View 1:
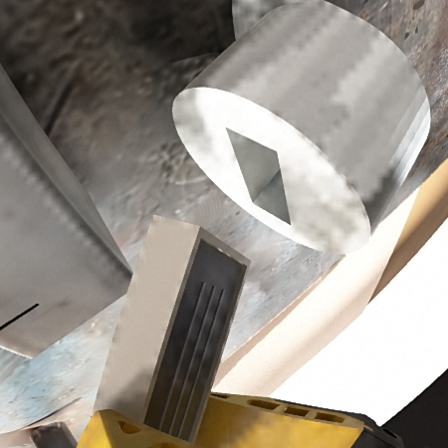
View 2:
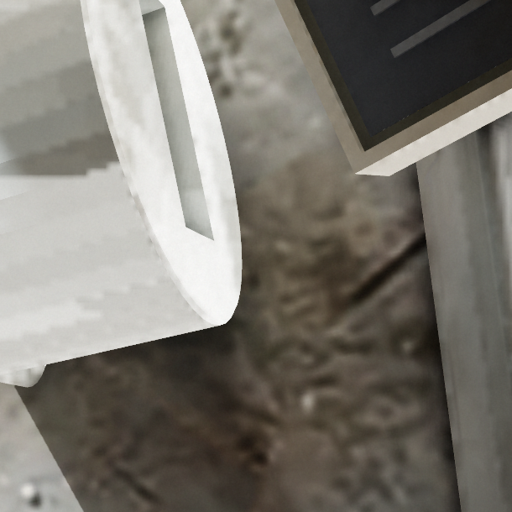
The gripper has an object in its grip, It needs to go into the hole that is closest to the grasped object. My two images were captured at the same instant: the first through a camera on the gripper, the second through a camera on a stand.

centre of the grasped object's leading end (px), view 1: (208, 241)
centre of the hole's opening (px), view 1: (262, 182)
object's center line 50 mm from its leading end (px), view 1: (158, 401)
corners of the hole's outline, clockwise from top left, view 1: (225, 126), (277, 151), (291, 225), (252, 203)
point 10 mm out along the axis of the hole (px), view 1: (242, 207)
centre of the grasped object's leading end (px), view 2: (319, 62)
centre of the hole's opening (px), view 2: (174, 109)
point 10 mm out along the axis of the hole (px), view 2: (233, 90)
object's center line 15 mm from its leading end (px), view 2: (406, 6)
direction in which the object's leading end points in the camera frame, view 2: [-0.70, 0.39, 0.60]
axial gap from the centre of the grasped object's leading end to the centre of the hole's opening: 24 mm
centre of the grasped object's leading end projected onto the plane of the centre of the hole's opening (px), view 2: (177, 107)
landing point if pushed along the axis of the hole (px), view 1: (256, 180)

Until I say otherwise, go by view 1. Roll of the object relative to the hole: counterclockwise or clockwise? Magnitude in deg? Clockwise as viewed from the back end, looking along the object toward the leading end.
counterclockwise, 3.2 deg

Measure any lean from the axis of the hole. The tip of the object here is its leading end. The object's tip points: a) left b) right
a

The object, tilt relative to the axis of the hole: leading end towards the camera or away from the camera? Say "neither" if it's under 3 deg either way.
neither

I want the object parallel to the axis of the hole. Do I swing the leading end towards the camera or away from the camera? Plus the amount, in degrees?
away, 1.0 deg

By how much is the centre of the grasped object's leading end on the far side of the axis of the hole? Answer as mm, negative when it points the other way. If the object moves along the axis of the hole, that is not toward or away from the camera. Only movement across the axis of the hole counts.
2

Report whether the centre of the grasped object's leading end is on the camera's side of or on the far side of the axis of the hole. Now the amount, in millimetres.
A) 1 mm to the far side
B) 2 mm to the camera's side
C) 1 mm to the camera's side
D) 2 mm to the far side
D

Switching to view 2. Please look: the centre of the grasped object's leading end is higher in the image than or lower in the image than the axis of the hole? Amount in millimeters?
0 mm
